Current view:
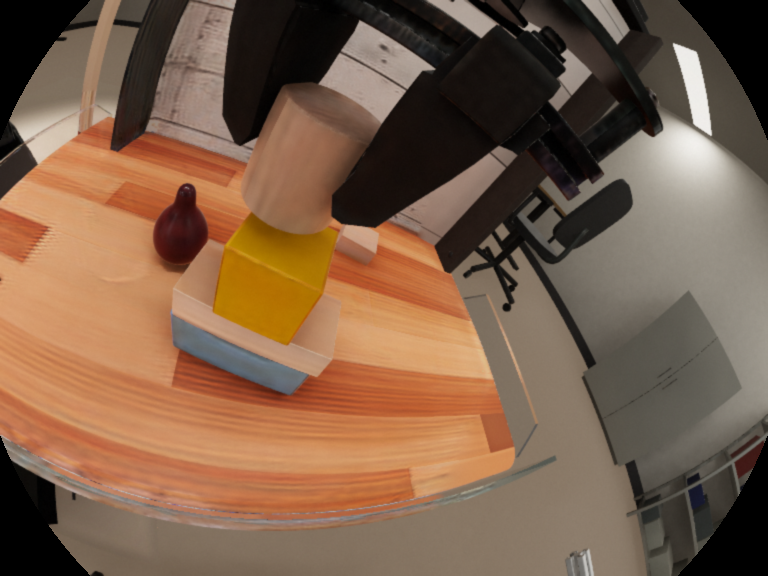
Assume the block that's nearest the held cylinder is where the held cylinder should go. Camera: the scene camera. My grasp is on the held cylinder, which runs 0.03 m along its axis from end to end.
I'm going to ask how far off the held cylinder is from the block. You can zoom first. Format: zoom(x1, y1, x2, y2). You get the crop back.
zoom(30, 90, 390, 450)
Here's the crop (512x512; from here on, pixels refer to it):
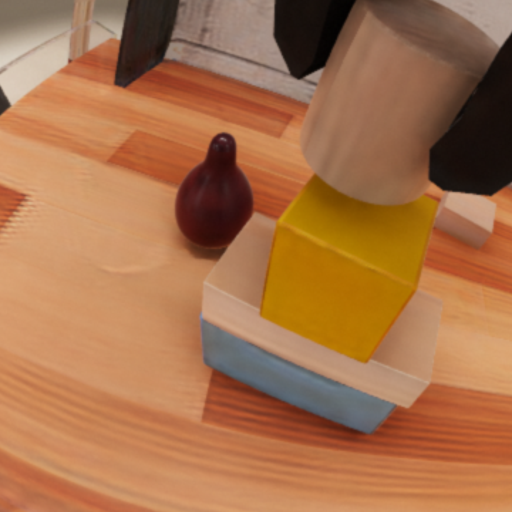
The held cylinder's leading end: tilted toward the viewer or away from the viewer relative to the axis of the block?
Away
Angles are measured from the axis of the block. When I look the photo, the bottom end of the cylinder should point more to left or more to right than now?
right
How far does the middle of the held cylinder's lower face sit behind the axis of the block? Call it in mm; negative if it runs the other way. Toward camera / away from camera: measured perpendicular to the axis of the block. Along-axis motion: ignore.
7.6
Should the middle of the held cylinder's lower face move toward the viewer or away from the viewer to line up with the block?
Toward
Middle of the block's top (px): (369, 209)
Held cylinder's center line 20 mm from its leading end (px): (412, 72)
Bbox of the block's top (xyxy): [274, 147, 441, 290]
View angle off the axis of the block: 52.7 degrees
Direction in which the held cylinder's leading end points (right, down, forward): [-0.57, 0.52, 0.63]
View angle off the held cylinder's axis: 53.6 degrees
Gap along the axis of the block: 7.0 mm
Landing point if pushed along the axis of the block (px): (355, 178)
